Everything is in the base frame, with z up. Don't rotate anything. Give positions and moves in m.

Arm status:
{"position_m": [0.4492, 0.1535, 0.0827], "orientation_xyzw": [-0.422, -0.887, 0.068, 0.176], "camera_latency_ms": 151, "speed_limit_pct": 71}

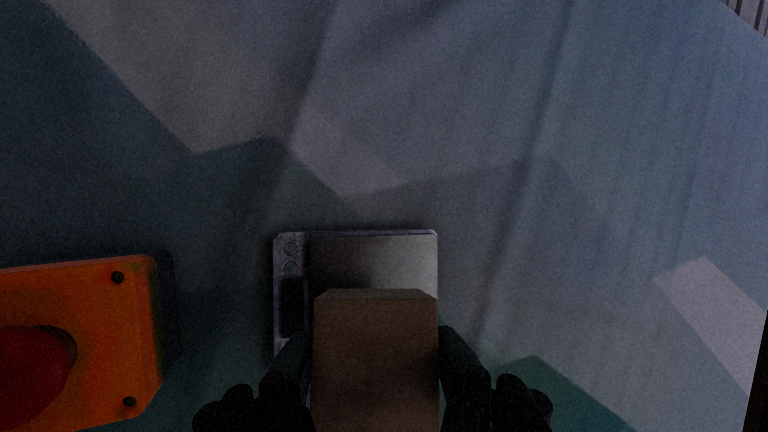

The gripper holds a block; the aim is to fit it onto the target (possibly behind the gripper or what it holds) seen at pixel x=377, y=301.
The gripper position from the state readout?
[0.4492, 0.1535, 0.0827]

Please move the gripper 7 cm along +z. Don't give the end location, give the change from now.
[0.0000, 0.0000, 0.0700]
